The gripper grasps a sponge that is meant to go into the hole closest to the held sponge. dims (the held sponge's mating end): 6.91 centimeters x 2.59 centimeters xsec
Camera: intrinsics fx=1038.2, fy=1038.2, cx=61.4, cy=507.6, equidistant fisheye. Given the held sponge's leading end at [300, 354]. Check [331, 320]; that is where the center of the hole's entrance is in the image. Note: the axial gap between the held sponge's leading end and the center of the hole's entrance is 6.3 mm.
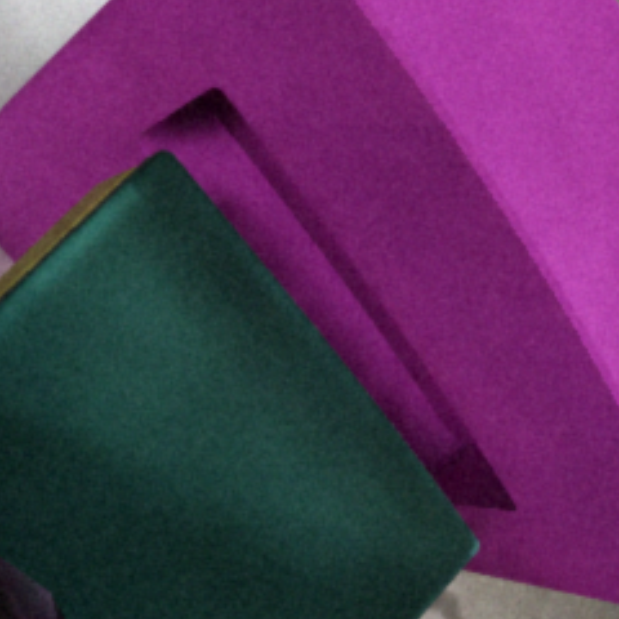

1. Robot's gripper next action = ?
Swing the sponge's back end 6 degrees toward the viewer, pivoting on its leading end. Move the sponge 1.5 mm toward the viewer. Then slide it straight in.

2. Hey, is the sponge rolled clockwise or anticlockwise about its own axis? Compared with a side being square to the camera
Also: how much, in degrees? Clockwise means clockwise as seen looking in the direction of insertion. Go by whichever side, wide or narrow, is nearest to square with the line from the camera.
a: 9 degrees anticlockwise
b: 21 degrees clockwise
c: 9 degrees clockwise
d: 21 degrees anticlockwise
b

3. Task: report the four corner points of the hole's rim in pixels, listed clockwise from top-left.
[130, 138], [216, 84], [523, 513], [408, 498]

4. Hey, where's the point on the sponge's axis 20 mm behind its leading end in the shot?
[200, 461]

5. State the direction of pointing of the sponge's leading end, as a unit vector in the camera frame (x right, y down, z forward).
[0.69, -0.72, 0.07]

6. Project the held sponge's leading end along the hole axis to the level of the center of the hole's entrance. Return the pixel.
[329, 325]
